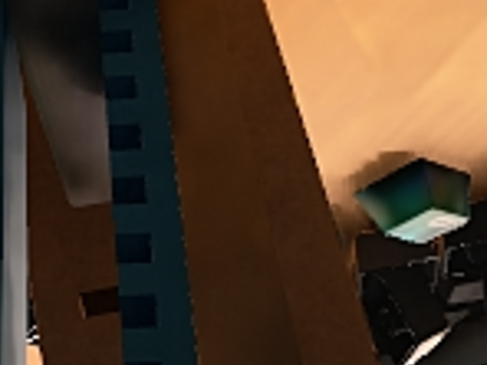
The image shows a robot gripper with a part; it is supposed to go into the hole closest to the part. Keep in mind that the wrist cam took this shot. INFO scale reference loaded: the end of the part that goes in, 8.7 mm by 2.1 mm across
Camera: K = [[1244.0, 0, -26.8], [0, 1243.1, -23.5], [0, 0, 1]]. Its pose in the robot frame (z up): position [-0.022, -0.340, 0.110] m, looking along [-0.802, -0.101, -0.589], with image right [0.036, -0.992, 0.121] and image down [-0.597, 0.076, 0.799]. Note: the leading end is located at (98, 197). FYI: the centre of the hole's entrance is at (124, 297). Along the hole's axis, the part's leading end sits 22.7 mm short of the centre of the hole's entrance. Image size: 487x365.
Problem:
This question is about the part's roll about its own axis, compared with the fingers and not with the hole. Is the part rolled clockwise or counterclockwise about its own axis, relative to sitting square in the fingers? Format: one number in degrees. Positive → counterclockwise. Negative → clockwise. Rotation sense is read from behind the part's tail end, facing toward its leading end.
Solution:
0
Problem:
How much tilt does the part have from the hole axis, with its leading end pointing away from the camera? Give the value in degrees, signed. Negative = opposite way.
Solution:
-3
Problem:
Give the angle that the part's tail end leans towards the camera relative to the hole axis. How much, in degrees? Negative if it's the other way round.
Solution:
-3
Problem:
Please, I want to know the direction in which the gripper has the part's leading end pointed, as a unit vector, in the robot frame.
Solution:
[-0.98, -0.19, 0.04]
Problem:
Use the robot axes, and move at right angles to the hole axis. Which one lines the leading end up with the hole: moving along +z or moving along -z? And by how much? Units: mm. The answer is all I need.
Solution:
+z, 1.0 mm
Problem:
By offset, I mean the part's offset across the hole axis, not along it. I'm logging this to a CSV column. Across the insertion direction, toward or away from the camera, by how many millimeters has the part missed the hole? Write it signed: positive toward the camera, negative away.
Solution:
-1.0
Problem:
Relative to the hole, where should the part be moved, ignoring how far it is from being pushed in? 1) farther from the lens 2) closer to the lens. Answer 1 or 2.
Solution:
2
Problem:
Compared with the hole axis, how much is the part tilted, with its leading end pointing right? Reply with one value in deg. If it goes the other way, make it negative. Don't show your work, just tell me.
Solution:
-1
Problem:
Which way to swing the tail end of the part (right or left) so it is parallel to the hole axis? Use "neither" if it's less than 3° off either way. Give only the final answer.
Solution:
neither
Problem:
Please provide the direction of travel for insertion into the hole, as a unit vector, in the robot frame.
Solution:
[-0.98, -0.20, 0.00]
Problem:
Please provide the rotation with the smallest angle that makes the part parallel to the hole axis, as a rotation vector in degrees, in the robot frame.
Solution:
[1, -2, 1]
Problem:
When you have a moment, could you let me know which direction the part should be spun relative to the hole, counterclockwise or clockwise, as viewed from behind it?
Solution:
Counterclockwise
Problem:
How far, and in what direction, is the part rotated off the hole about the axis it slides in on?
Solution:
7 degrees clockwise
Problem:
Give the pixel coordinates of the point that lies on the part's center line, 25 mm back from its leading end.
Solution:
(72, 41)
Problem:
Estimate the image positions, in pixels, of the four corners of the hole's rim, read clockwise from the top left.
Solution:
(78, 293), (166, 277), (171, 302), (83, 318)
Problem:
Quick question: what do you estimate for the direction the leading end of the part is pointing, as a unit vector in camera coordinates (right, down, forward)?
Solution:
[0.16, 0.61, 0.78]
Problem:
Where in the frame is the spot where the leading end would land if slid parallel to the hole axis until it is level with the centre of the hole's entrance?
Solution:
(116, 289)
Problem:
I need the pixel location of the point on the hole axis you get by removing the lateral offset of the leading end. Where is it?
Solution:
(108, 206)
